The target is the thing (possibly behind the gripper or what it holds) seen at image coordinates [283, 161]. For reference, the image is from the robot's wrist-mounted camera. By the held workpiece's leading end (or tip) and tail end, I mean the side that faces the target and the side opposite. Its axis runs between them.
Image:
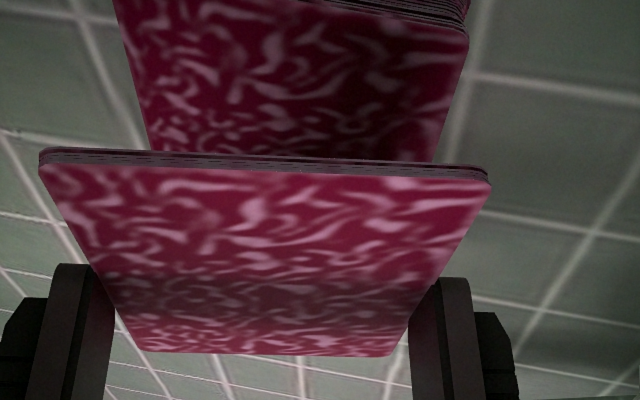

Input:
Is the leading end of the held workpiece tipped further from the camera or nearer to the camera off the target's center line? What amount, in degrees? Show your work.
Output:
Leading end at (264, 278)
10 mm back along its center line: (262, 333)
If it were straight, that would be at (251, 331)
The difference has a component of 1.0 px further from the camera
At about 1.99 px/mm, that's 1.0 / 1.99 = 0.5 mm
Its tail end leans asin(0.5 / 10) = 3° that way, so its leading end points nearer to the camera
Answer: Nearer, 3°

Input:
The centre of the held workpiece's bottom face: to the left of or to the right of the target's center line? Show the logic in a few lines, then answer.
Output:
Leading end at (264, 278), target at (283, 161)
Gap along the axis ≈ 27.4 mm
Pushed straight on, it lands at (296, 154)
Its miss has a component of 11.3 px to the right
Scale that way ≈ 5.02 px/mm
Offset = 11.3 / 5.02 = 2.3 mm
Answer: Right

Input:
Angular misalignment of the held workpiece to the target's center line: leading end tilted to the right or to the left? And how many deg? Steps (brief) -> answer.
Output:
Leading end at (264, 278)
10 mm back along its center line: (262, 333)
If it were straight, that would be at (251, 331)
The difference has a component of 11.4 px to the right
At about 5.84 px/mm, that's 11.4 / 5.84 = 2.0 mm
Its tail end leans asin(2.0 / 10) = 12° that way, so its leading end points to the left
Answer: Left, 12°

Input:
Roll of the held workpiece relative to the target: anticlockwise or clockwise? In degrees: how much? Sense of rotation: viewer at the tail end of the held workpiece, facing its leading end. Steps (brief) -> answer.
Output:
Across its leading end, its midline runs from (102, 273) to (422, 284)
Matched to the target, that would run from (103, 275) to (423, 282)
So it's rolled about 2° clockwise
Answer: Clockwise, 2°

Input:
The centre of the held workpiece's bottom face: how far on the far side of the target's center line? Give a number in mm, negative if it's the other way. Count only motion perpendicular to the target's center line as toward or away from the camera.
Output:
-3.8

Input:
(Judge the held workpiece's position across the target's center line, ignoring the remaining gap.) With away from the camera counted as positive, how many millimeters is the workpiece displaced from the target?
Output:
-3.8 mm
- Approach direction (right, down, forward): [0.19, -0.84, 0.51]
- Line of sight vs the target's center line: 57°
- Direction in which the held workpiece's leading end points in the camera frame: [0.01, -0.89, 0.45]
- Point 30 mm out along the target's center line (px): (247, 296)
